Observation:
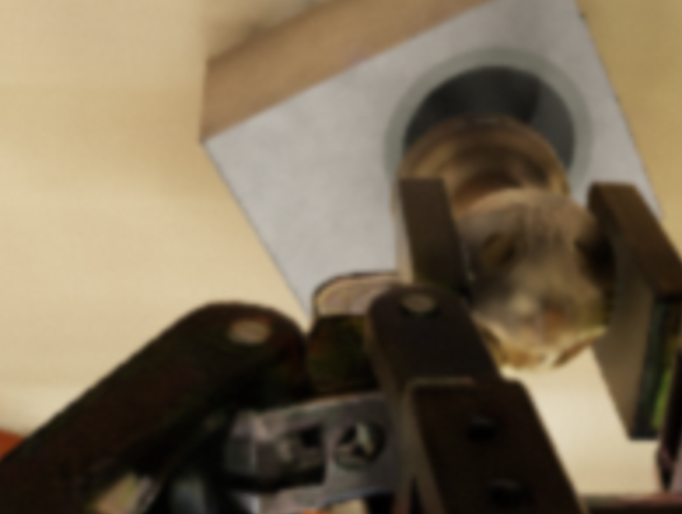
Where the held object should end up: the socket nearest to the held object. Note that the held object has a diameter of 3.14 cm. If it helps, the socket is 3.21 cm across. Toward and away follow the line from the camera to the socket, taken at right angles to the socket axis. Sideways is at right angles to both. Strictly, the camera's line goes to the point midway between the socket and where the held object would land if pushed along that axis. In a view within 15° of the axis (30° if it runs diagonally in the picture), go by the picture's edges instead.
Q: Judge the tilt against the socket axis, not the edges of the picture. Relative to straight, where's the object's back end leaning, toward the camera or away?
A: It's leaning toward the camera.

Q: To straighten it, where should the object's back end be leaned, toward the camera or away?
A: It should be leaned away from the camera.

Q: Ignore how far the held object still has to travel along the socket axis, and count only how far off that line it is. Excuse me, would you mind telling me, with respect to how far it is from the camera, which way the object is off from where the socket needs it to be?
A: Too far from the camera

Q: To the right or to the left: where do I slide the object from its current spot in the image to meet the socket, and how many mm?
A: To the right, 5.3 mm

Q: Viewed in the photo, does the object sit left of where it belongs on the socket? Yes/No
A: Yes

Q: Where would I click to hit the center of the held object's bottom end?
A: (479, 200)

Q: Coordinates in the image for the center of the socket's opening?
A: (489, 149)

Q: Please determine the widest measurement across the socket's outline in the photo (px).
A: 176

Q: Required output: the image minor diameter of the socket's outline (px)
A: 158

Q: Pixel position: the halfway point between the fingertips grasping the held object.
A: (511, 241)

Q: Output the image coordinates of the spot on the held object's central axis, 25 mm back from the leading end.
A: (502, 240)

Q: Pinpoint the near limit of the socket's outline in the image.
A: (457, 74)

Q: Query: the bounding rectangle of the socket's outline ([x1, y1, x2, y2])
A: [402, 66, 575, 228]

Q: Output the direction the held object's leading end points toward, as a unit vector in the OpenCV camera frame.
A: [0.01, -0.29, 0.96]

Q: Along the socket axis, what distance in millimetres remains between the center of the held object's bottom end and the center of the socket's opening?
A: 8.6 mm

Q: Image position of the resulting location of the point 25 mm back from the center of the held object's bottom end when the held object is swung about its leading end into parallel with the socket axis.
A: (507, 272)

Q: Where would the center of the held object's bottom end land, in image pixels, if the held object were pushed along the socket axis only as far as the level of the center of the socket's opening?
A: (470, 179)

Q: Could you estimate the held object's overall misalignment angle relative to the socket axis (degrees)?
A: 13
